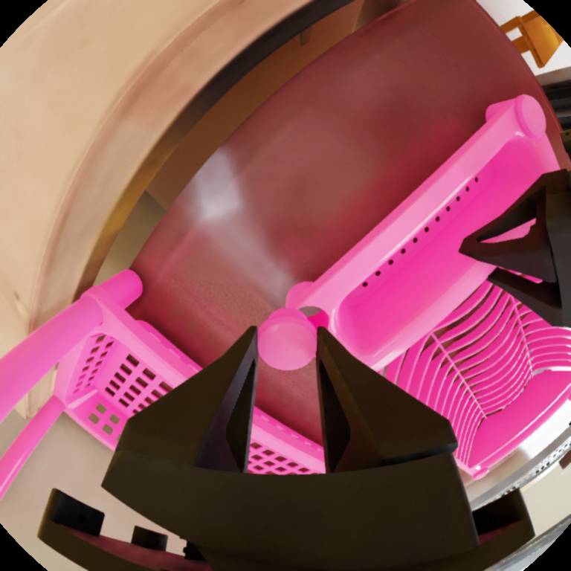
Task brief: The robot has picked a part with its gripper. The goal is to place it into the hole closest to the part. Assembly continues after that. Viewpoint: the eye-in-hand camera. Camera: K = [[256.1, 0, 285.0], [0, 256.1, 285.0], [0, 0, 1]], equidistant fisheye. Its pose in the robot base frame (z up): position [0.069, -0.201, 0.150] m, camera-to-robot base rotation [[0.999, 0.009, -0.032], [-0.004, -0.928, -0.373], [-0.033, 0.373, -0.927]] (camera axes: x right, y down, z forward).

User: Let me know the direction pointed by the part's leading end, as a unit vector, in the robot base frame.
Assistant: [-0.01, -0.01, -1.00]
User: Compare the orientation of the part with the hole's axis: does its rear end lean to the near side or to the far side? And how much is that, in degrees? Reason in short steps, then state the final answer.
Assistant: If it were straight, the part would be seen about 31° from end-on
It's seen about 30° from end-on
Its rear end leans 31 - 30 = 1° to the near side, so its leading end points to the far side
Answer: Near side, 1°
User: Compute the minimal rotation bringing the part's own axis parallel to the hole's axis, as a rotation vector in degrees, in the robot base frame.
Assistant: [1, -1, 0]
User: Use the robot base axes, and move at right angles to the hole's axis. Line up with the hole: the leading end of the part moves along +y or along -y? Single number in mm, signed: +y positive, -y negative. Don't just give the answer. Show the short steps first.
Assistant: Move right ≈ 11.7 mm, along [1.00, 0.04, 0.00]
Move to the far side ≈ 3.9 mm, along [0.04, -1.00, 0.00]
y: 11.7 × 0.04 + 3.9 × -1.0 = -3.4 mm
Answer: -3.4
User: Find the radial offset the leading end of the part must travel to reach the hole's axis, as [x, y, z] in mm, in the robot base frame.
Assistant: [11.9, -3.4, 0.0]
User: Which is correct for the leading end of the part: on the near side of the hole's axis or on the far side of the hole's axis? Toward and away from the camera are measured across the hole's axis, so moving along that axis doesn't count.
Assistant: Near side
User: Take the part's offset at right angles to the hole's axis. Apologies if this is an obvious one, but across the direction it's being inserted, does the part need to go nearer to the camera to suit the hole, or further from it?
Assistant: further
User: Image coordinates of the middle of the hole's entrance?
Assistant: [309, 325]
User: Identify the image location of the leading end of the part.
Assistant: [287, 326]
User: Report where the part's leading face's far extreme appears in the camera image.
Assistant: [288, 343]
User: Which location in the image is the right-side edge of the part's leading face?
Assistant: [308, 325]
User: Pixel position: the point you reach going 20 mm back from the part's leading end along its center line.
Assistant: [287, 347]
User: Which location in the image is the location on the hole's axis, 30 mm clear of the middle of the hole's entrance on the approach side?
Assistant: [312, 358]
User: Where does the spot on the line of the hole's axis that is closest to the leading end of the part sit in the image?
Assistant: [310, 331]
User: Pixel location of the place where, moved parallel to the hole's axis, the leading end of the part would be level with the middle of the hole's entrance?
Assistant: [288, 319]
